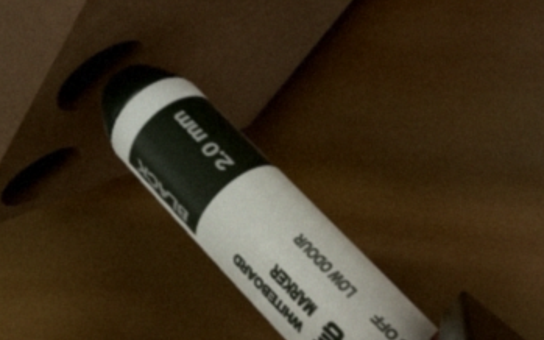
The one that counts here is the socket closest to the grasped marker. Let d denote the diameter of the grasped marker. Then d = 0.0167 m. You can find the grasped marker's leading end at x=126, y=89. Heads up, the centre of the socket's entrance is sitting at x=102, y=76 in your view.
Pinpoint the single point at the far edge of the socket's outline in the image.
x=115, y=92
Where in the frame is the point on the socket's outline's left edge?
x=59, y=107
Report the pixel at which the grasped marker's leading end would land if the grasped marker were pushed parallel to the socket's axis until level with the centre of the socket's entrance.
x=112, y=70
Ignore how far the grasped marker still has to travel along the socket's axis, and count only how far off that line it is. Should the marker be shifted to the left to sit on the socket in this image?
Yes
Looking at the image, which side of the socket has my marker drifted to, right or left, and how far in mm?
Right, 1.8 mm
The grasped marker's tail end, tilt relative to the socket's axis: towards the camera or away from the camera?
towards
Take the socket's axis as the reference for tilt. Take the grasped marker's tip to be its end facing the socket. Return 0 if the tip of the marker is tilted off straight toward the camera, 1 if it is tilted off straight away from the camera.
1
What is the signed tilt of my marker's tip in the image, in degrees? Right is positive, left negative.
-5°
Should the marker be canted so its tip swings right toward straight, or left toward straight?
Right
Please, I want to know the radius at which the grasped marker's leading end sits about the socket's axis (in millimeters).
1.8 mm
